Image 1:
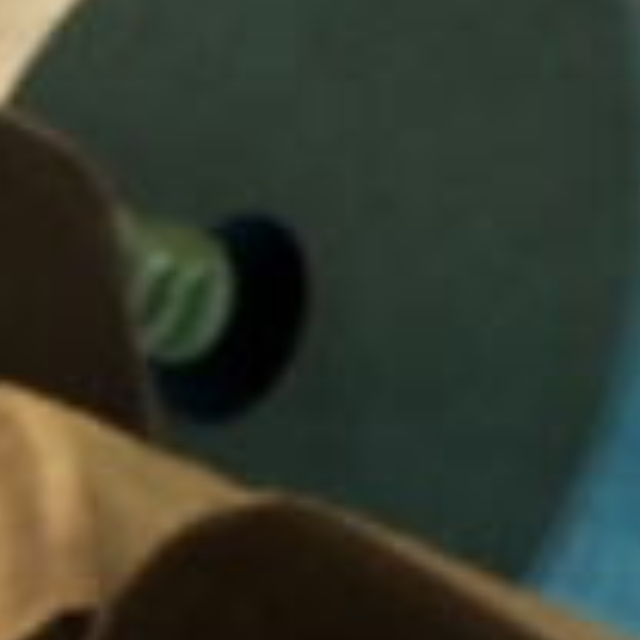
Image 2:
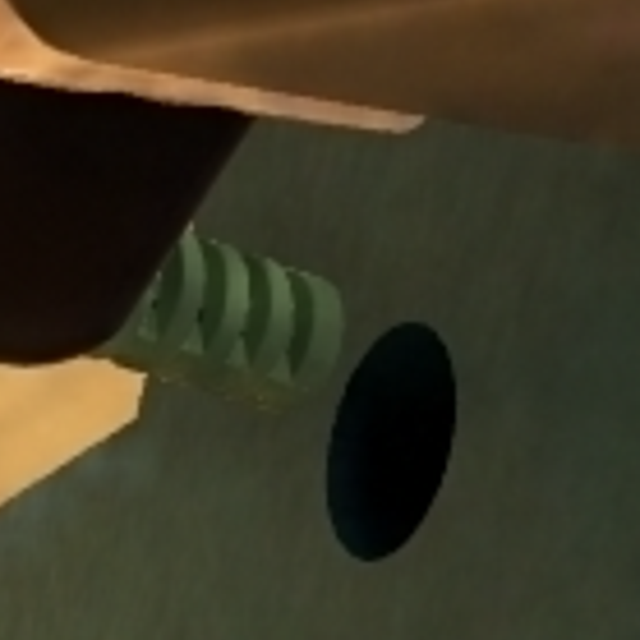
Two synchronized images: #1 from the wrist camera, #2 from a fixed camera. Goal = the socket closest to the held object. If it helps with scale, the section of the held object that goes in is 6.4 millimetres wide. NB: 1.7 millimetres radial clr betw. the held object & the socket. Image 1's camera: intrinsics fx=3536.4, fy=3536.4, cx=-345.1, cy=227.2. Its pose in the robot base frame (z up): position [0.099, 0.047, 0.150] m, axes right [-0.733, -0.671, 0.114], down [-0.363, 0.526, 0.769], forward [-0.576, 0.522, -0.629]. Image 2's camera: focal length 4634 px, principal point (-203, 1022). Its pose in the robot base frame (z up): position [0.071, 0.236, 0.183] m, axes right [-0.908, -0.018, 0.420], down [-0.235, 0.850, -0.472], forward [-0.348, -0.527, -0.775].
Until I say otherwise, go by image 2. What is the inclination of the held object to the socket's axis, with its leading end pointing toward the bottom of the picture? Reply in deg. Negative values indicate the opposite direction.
4.2
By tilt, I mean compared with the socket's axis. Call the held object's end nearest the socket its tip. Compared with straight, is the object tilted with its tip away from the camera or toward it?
It's tilted with its tip away from the camera.
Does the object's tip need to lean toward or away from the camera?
It needs to lean toward the camera.
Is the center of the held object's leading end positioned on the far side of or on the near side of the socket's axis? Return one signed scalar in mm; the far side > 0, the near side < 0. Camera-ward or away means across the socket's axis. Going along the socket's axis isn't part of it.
-0.2
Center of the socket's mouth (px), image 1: (227, 319)
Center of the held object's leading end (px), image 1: (185, 296)
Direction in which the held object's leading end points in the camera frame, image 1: [0.79, 0.20, 0.58]
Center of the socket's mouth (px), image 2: (389, 441)
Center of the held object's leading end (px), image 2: (301, 347)
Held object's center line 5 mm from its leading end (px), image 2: (202, 314)
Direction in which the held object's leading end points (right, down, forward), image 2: [0.85, 0.19, 0.50]
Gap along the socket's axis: 5.1 mm
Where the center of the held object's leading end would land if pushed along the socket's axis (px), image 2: (408, 371)
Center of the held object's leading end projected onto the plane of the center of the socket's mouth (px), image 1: (269, 330)
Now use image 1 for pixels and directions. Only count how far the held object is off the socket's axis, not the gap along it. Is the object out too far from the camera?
No
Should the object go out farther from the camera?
Yes
